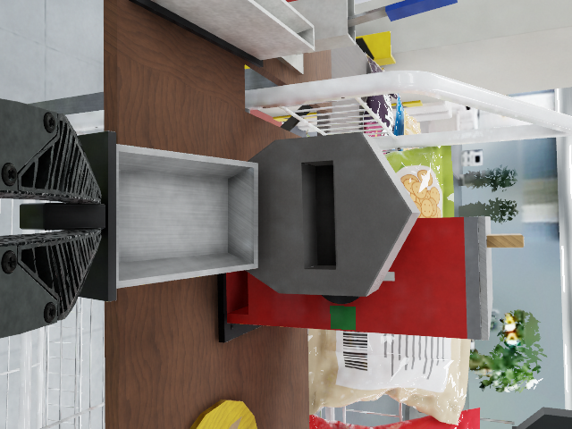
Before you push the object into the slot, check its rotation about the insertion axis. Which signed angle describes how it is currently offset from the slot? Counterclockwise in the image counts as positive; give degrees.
-2°
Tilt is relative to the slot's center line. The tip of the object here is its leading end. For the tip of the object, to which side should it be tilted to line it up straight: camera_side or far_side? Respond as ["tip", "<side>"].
["tip", "far_side"]
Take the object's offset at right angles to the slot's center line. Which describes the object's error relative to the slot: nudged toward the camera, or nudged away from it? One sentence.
It's nudged away from the camera.
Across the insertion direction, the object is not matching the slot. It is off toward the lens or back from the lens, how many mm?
Back from the lens, 39.1 mm.
